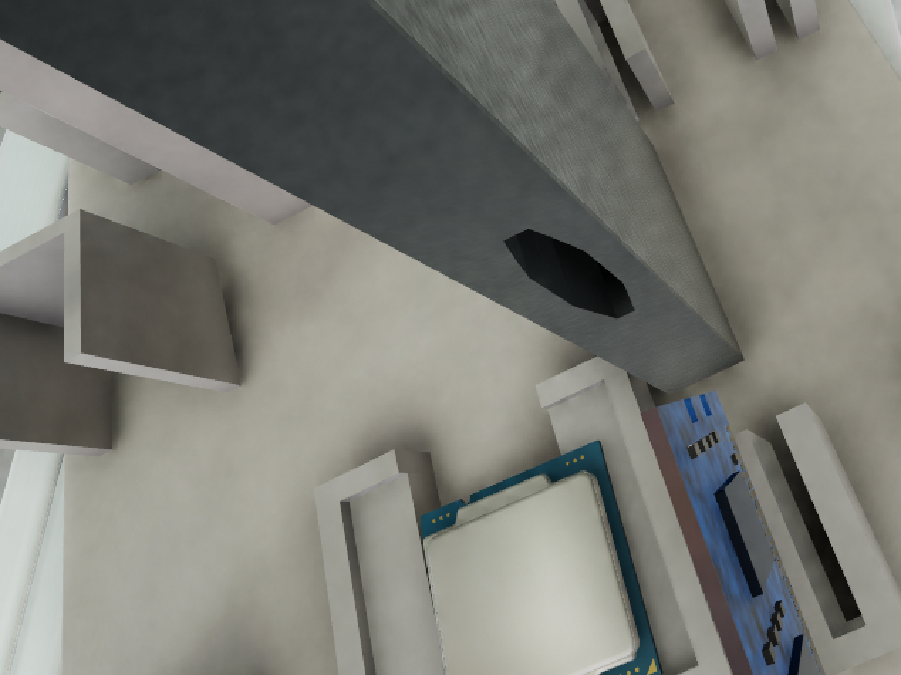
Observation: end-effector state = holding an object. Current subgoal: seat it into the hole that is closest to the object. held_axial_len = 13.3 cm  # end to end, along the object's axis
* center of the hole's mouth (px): [579, 281]
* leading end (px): [685, 399]
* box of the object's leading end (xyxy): [640, 390, 716, 413]
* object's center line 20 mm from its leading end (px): [769, 624]
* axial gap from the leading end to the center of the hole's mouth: 20 mm
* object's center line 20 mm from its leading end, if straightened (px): [773, 631]
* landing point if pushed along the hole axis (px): [617, 221]
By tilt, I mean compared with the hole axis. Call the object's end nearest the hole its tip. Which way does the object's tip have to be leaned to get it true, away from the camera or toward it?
Away
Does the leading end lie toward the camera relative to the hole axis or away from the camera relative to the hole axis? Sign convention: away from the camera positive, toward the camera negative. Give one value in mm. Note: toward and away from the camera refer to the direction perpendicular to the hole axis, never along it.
-11
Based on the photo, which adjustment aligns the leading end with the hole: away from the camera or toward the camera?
away
